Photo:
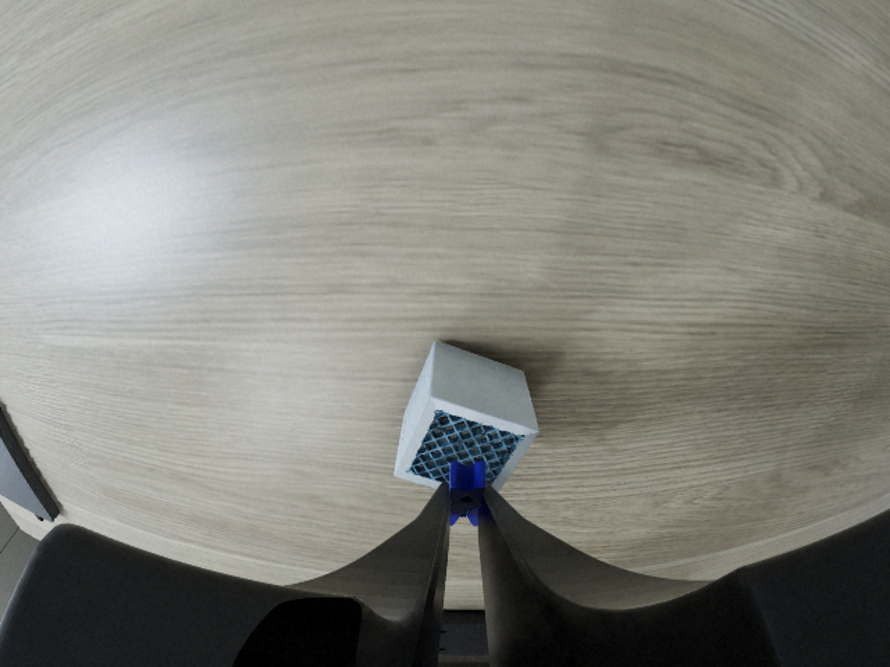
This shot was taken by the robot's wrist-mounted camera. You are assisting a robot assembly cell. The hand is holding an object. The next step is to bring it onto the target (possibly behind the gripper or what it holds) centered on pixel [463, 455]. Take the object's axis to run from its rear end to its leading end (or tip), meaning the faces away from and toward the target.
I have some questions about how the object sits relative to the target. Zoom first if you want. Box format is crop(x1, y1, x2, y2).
crop(350, 340, 580, 570)
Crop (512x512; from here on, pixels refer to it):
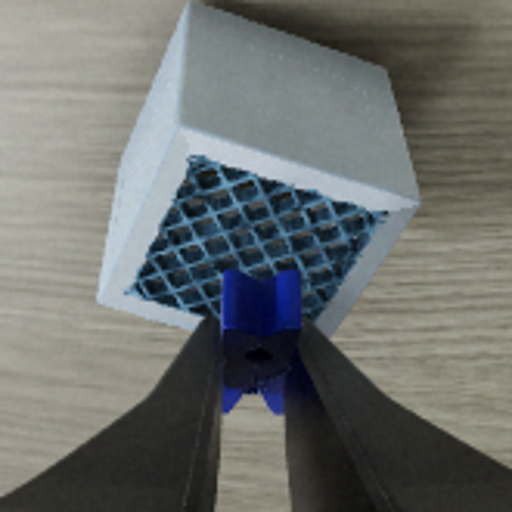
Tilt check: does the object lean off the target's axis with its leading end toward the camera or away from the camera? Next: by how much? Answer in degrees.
Toward, 24 deg
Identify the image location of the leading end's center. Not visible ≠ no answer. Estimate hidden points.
(253, 325)
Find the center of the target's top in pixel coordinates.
(252, 257)
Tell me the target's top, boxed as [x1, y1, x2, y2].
[92, 119, 426, 364]
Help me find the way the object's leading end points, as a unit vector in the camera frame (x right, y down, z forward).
[0.03, -0.77, 0.64]
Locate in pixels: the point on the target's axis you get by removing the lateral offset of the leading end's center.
(253, 326)
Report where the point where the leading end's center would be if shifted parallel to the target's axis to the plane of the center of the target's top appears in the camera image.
(252, 255)
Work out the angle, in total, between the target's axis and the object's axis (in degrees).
24 deg
